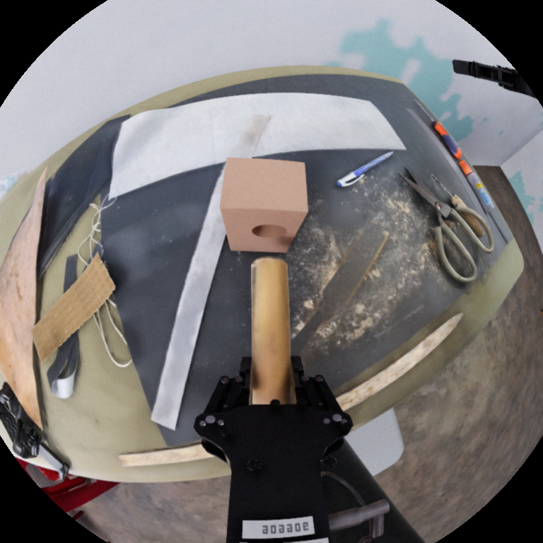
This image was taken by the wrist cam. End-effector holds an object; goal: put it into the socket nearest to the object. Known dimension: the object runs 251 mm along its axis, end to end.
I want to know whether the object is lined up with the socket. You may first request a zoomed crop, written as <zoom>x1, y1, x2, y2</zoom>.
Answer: <zoom>180, 200, 390, 410</zoom>
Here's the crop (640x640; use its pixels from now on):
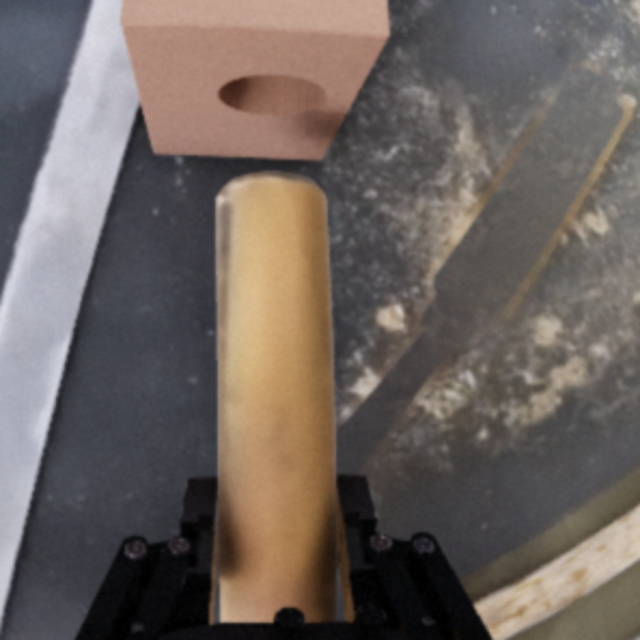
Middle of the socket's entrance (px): (272, 96)
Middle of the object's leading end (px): (271, 187)
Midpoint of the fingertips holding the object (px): (276, 496)
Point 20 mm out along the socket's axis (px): (271, 158)
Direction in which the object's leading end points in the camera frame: [-0.01, -0.94, 0.34]
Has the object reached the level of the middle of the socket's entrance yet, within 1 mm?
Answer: No
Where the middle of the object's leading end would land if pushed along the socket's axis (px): (273, 96)
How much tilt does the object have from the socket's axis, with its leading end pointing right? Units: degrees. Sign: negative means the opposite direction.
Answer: -1
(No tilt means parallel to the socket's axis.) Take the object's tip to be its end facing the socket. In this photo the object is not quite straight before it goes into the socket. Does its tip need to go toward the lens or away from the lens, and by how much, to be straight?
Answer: Toward the lens, 7°
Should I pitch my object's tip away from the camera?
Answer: No.
